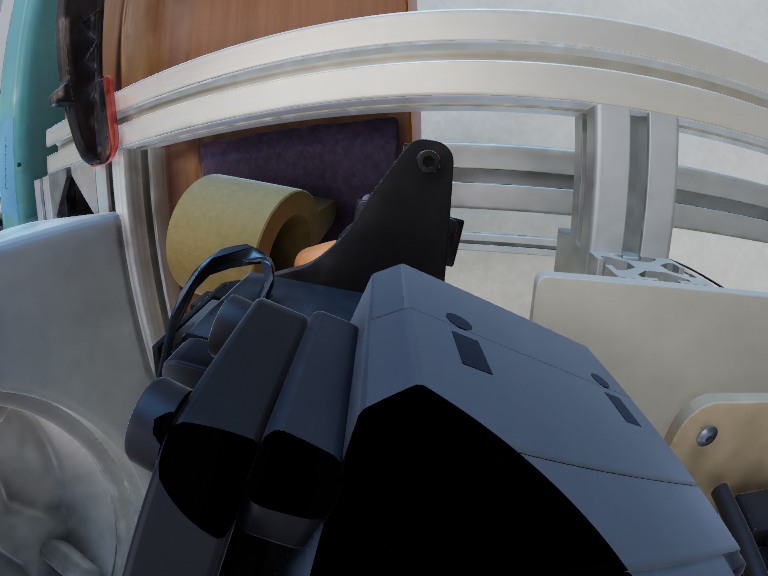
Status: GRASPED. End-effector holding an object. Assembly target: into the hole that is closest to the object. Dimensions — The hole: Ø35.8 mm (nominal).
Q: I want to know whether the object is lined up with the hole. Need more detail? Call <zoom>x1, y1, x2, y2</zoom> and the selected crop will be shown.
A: <zoom>220, 180, 380, 340</zoom>
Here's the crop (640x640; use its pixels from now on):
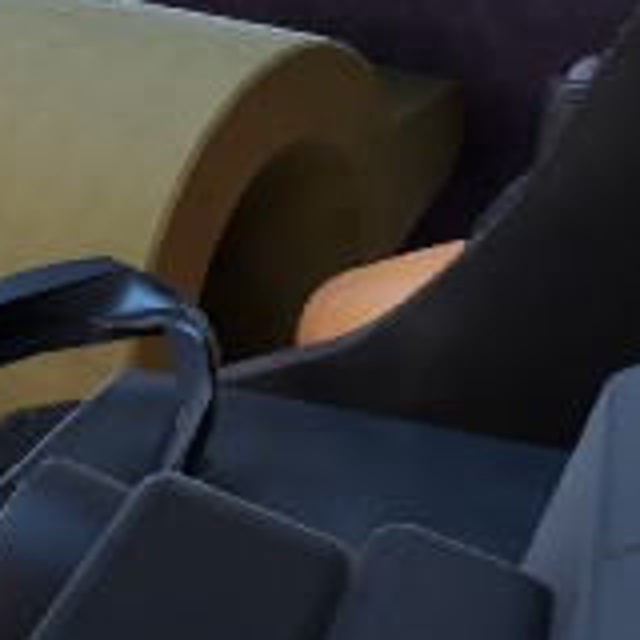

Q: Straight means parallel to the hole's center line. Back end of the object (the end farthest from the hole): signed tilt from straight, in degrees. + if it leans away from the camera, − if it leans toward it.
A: 5°

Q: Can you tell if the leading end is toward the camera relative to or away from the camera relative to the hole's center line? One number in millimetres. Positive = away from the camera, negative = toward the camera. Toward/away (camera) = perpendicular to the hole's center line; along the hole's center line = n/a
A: -4

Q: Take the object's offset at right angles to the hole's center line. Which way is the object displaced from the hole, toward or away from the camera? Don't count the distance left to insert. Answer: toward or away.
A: toward

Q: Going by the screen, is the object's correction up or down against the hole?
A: The correction is up on the screen.

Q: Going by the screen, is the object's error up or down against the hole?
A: The error is down on the screen.
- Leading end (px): [301, 329]
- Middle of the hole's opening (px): [282, 305]
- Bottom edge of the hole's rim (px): [237, 471]
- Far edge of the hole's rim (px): [347, 324]
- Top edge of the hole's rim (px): [331, 141]
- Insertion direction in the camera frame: [-0.94, -0.27, 0.19]
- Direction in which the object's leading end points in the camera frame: [-0.98, -0.17, 0.09]
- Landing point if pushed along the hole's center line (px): [261, 318]
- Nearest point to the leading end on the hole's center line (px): [322, 317]
